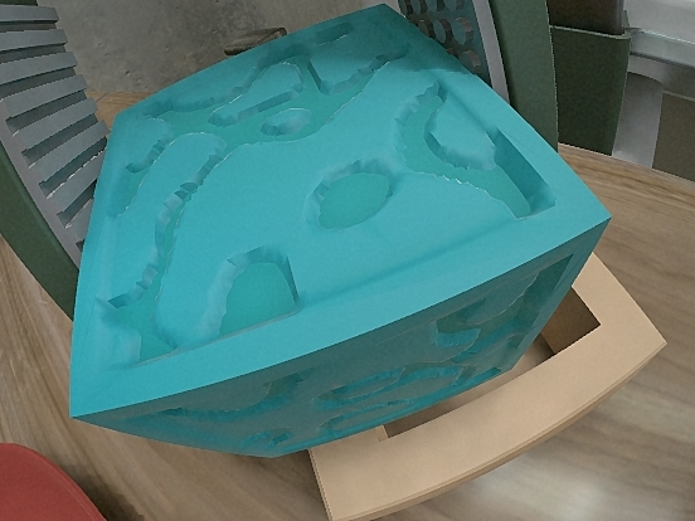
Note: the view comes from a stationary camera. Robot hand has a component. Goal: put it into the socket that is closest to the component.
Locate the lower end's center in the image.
(352, 312)

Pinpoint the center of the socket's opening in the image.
(445, 289)

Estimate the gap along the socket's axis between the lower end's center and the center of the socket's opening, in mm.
5.7 mm

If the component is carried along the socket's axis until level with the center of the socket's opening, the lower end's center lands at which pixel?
(358, 324)

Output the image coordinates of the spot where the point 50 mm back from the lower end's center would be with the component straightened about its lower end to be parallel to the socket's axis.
(262, 107)

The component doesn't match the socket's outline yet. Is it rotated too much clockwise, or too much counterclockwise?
It's rotated too much clockwise.

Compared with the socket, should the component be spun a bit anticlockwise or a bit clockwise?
anticlockwise

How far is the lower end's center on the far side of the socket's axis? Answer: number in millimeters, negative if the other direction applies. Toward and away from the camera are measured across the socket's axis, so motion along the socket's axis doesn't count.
-3.5

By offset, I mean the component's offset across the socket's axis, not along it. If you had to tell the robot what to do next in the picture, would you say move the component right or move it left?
I'd say move it right.

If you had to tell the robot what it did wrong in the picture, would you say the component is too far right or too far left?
I'd say it's too far left.

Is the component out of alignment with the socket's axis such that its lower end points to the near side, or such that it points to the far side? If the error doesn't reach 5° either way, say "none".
far side
